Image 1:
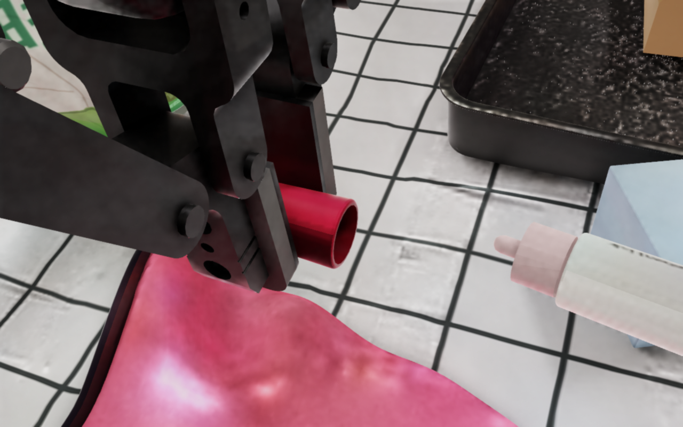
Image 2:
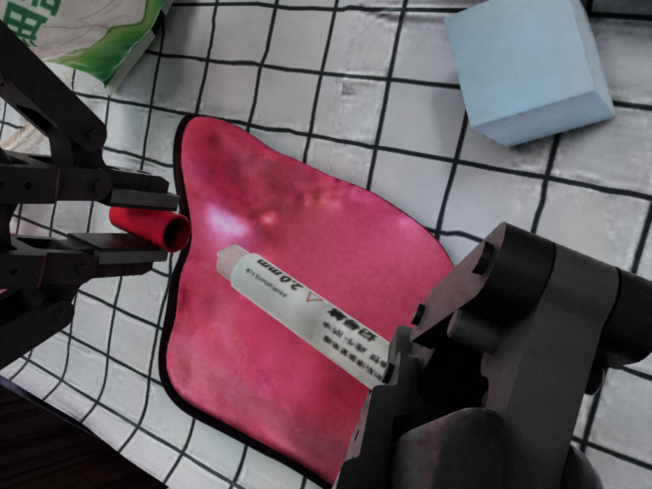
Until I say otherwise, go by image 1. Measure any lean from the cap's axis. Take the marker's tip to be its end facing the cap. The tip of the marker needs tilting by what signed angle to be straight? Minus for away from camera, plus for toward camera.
+9°
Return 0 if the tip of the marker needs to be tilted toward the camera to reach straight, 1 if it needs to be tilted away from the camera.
0
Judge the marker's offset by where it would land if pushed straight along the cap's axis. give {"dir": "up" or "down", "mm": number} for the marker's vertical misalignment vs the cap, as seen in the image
{"dir": "up", "mm": 7}
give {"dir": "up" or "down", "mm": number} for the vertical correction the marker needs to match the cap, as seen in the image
{"dir": "down", "mm": 7}
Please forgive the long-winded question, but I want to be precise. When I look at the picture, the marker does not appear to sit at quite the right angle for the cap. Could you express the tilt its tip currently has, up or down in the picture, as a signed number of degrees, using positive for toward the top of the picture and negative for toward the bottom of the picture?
+6°
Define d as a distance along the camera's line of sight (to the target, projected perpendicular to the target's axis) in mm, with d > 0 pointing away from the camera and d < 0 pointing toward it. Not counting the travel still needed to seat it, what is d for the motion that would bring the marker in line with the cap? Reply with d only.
6
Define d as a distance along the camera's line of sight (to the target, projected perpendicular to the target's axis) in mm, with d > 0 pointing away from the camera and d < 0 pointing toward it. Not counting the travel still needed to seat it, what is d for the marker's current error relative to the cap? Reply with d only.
-6
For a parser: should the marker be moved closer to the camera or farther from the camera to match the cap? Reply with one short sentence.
It should be moved farther from the camera.
